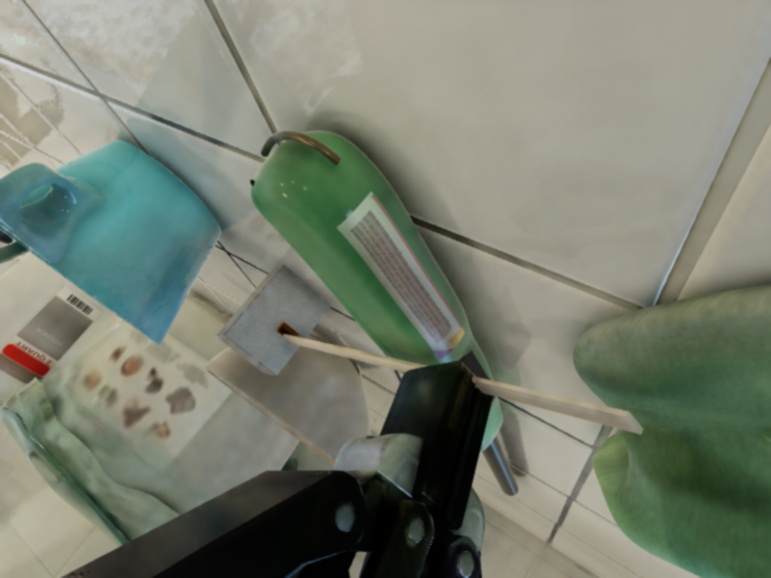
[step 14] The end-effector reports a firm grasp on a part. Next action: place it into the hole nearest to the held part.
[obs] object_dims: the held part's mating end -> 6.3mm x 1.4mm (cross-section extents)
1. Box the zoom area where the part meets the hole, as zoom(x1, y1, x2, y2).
zoom(230, 290, 340, 400)
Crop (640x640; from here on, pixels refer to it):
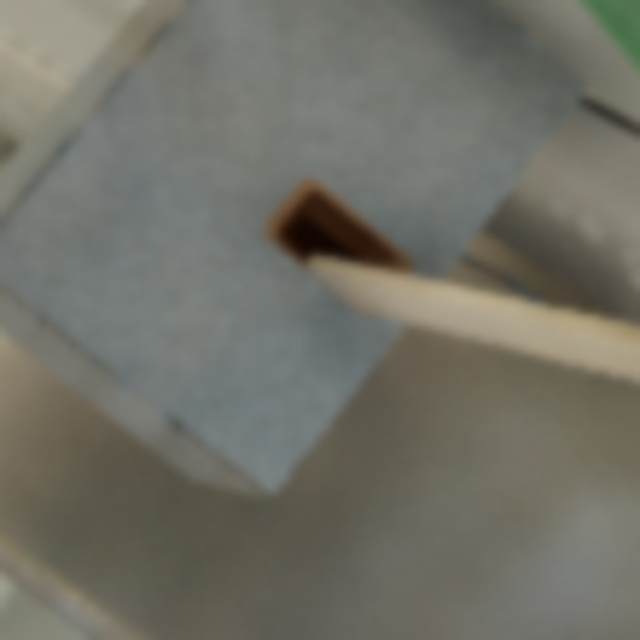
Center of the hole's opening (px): (339, 248)
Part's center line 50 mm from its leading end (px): (600, 346)
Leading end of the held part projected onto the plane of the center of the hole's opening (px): (335, 282)
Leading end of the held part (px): (336, 282)
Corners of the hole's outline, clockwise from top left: (312, 186), (404, 261), (366, 310), (273, 235)

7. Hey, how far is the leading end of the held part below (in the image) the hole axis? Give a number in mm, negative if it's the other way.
3

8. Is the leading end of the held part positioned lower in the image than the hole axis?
Yes

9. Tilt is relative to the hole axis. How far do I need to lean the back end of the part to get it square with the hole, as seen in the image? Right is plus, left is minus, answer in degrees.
-8°

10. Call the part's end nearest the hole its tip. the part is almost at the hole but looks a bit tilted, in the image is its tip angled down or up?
its tip is angled up.
